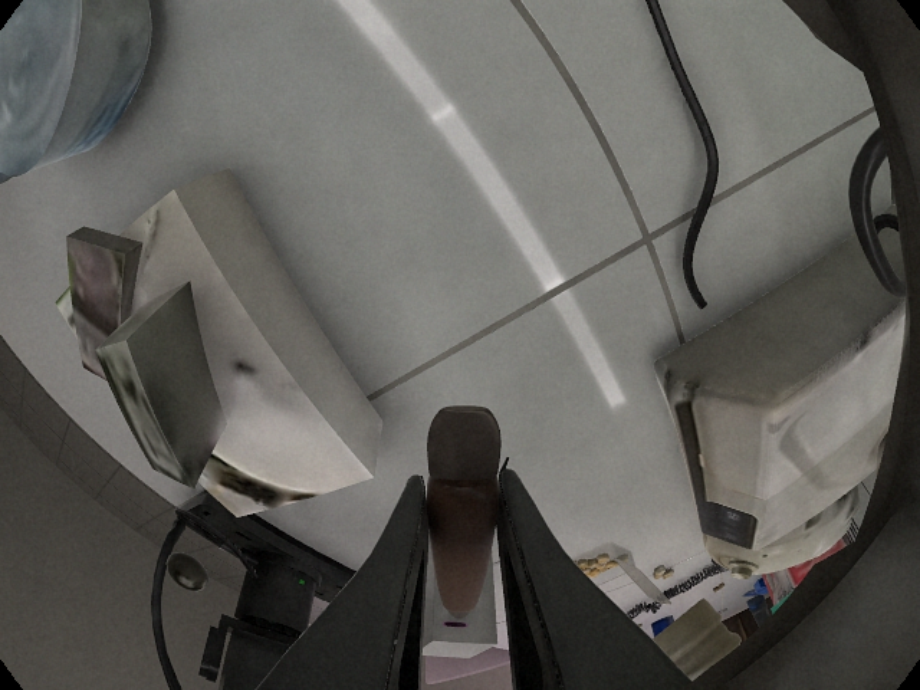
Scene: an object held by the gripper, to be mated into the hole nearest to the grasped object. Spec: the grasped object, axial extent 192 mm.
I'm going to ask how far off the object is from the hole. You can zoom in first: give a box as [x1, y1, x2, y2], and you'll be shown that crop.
[380, 520, 530, 670]
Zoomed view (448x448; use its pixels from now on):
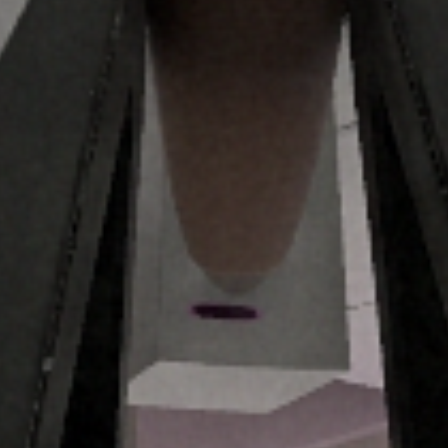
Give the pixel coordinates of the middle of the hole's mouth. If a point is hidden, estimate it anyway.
(224, 312)
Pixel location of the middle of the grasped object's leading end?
(236, 293)
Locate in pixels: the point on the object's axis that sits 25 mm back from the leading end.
(237, 269)
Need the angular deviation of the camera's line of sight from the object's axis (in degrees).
11
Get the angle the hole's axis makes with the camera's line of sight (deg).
22
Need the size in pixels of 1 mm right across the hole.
4.8
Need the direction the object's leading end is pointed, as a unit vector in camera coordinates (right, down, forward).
[-0.01, 0.78, 0.62]
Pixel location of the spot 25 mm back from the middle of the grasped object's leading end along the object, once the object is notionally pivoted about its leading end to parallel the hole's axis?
(278, 260)
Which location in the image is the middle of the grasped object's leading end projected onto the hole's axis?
(232, 306)
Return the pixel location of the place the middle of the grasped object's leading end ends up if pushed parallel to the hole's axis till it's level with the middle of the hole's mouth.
(229, 299)
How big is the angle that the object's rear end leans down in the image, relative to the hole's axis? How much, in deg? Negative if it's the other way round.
5
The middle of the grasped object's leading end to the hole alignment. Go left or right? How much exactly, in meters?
0.0009 m left
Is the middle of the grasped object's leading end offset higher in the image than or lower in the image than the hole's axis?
higher
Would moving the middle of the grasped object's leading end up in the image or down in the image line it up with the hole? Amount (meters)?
0.0028 m down
